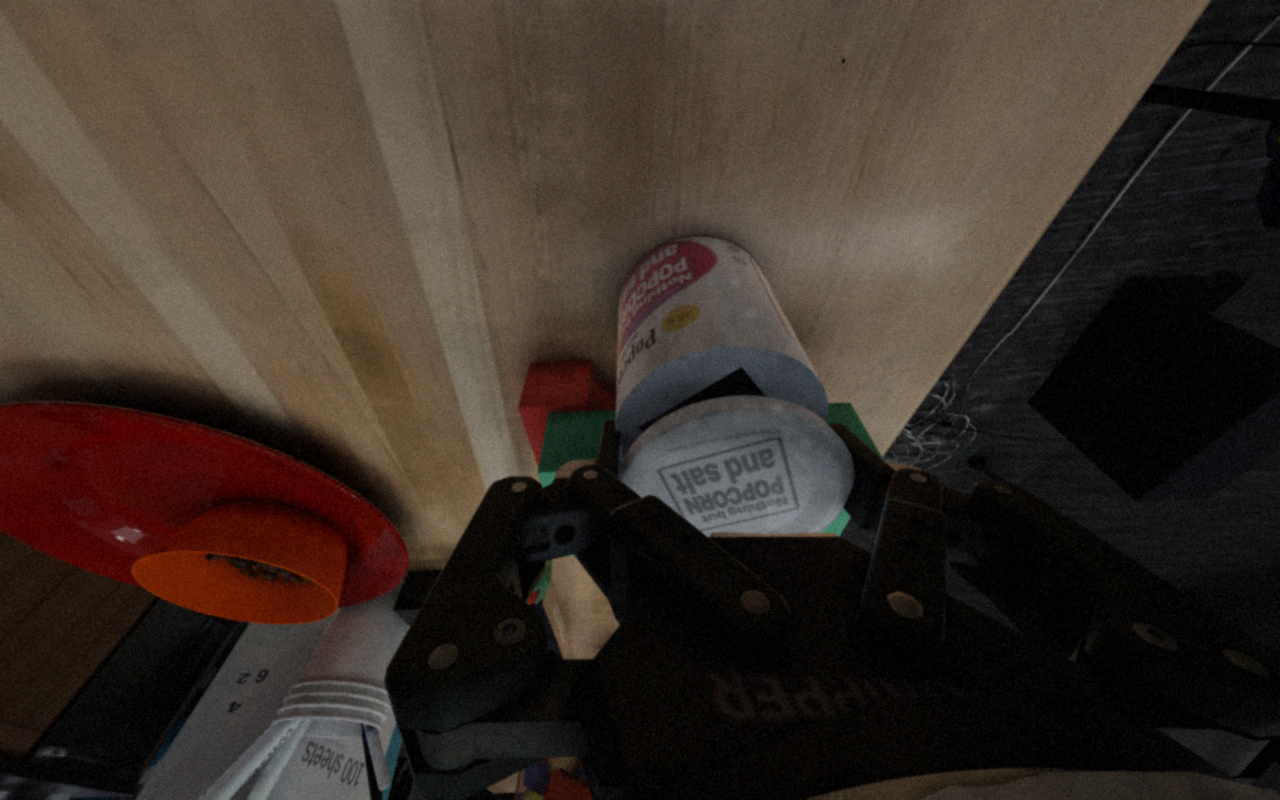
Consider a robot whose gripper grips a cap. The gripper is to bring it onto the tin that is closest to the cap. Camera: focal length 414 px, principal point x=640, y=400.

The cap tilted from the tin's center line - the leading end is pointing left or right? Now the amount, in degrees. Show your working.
Leading end at x=729, y=483
10 mm back along its center line: x=734, y=506
If it were straight, that would be at x=734, y=508
The difference has a component of 0.1 px left
At about 3.04 px/mm, that's 0.1 / 3.04 = 0.0 mm
Its back end leans asin(0.0 / 10) = 0° that way
Final answer: 0 degrees
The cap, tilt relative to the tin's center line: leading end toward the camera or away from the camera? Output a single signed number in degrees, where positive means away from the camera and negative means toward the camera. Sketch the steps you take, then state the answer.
If it were straight, the cap would be seen about 55° from end-on
It's seen about 49° from end-on
Its back end leans 55 - 49 = 6° toward the camera, so its leading end points away from the camera
Final answer: +6
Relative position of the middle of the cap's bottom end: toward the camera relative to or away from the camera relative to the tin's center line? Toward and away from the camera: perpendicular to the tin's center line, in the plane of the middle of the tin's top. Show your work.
Leading end at x=729, y=483, tin at x=720, y=432
Gap along the axis ≈ 12.9 mm
Pushed straight on, it lands at x=722, y=455
Its miss has a component of 22.9 px away from the camera
Scale that way ≈ 1.78 px/mm
Offset = 22.9 / 1.78 = 12.9 mm
Final answer: away
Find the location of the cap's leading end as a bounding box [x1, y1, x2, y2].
[618, 394, 844, 548]
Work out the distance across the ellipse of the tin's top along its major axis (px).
215 px
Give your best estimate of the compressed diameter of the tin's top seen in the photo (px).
145 px
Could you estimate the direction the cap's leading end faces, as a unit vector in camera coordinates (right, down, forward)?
[0.00, -0.60, 0.80]
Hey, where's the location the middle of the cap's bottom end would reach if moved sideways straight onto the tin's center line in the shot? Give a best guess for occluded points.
x=726, y=460
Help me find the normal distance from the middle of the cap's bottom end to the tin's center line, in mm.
12.9 mm
